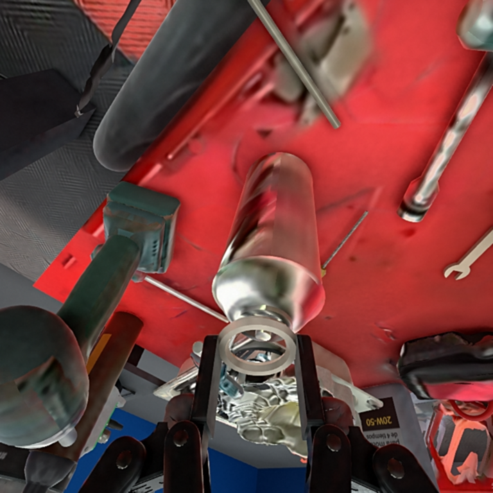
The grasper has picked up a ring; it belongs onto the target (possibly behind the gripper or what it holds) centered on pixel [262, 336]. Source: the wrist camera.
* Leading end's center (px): [257, 342]
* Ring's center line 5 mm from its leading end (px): [257, 351]
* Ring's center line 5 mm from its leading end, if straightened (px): [256, 352]
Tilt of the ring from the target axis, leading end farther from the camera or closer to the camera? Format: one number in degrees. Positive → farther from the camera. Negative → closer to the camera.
9
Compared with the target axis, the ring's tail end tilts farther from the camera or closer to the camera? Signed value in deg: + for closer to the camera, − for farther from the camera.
9
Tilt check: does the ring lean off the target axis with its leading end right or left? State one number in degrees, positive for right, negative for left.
-5
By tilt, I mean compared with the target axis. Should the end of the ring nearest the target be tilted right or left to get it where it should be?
right
